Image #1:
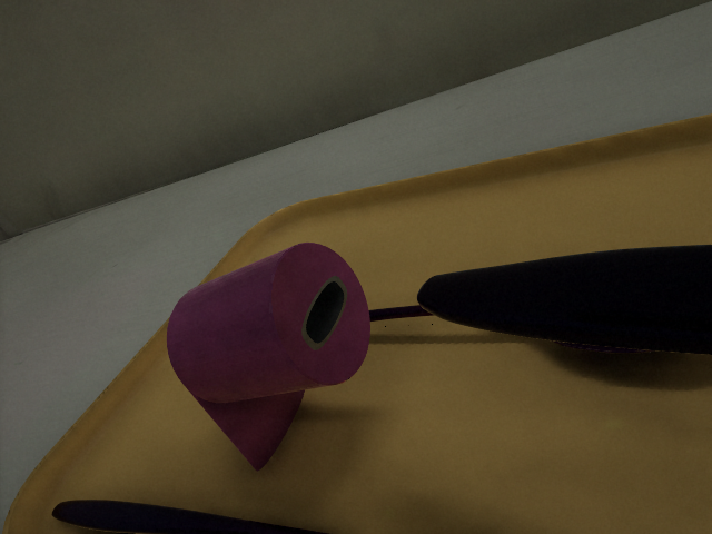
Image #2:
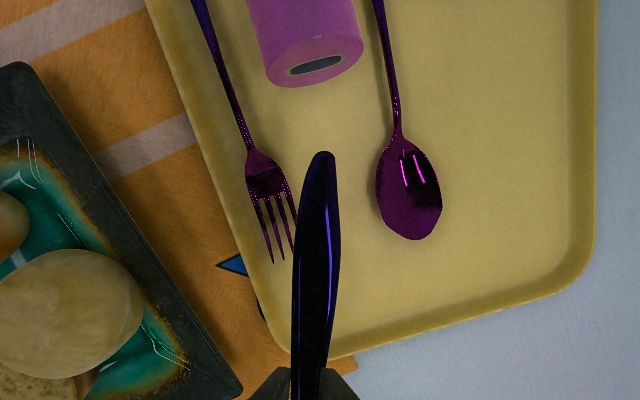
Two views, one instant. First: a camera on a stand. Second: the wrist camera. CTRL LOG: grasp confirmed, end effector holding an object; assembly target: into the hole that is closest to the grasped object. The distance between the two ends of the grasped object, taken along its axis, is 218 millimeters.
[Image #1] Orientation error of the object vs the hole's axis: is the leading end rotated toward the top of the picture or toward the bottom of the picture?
Up
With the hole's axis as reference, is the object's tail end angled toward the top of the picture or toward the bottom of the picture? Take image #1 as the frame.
Down
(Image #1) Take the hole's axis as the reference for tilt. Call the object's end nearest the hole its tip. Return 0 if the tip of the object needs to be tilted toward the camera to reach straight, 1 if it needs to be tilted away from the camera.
0
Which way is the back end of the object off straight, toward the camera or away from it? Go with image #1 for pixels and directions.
Toward the camera, by 16°.
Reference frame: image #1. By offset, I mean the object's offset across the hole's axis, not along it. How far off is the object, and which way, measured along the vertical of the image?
1.7 mm toward the bottom
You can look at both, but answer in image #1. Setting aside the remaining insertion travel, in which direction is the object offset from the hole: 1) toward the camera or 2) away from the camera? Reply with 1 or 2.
1
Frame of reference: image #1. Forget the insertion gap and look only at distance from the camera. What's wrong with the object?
Too close to the camera.
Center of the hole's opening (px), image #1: (326, 311)
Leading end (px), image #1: (422, 291)
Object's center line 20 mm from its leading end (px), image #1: (504, 293)
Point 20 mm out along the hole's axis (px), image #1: (389, 292)
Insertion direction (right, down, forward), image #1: [-0.77, 0.26, 0.59]
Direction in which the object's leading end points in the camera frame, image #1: [-0.62, 0.03, 0.79]
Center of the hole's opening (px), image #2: (315, 65)
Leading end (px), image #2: (324, 150)
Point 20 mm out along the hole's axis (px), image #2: (330, 118)
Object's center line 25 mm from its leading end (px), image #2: (319, 217)
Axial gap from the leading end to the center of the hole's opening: 31.1 mm
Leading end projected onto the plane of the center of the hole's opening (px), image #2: (302, 67)
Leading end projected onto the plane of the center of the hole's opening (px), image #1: (315, 321)
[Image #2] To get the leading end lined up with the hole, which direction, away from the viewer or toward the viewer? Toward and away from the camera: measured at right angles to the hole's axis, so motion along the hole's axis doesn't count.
Away
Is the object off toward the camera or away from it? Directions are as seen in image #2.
toward
